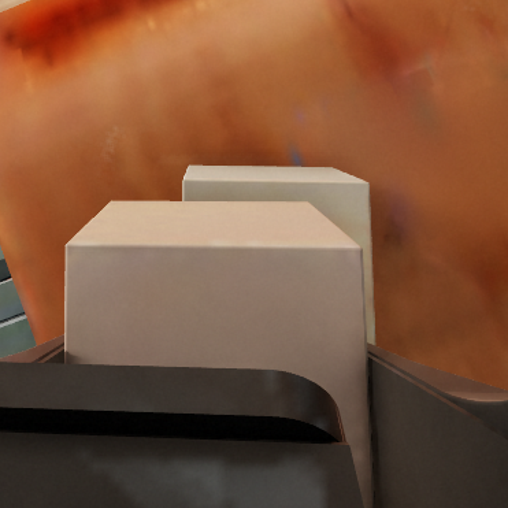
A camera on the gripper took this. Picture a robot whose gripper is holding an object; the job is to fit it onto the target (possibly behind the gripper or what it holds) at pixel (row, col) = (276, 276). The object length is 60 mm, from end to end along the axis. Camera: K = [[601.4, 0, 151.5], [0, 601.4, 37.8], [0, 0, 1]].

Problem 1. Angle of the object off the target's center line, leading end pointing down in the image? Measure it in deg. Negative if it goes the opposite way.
0
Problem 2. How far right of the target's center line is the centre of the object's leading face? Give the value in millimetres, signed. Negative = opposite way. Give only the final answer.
-20.8
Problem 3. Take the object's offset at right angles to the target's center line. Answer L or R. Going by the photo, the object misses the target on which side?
L
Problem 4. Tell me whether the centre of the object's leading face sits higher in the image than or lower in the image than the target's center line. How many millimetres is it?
lower, 4.4 mm
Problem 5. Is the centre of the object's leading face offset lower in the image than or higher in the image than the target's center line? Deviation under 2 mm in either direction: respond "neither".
lower
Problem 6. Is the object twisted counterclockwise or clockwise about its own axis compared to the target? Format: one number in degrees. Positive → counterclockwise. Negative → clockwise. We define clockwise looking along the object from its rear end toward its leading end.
+1
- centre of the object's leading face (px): (210, 304)
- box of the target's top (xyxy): [181, 178, 378, 382]
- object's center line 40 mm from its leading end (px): (212, 360)
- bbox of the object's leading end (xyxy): [109, 200, 317, 416]
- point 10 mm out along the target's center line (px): (280, 285)
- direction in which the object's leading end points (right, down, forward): [0.08, 0.12, 0.99]
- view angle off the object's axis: 17°
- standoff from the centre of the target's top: 15.4 mm
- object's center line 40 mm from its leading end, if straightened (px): (210, 359)
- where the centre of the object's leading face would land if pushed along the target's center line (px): (210, 289)
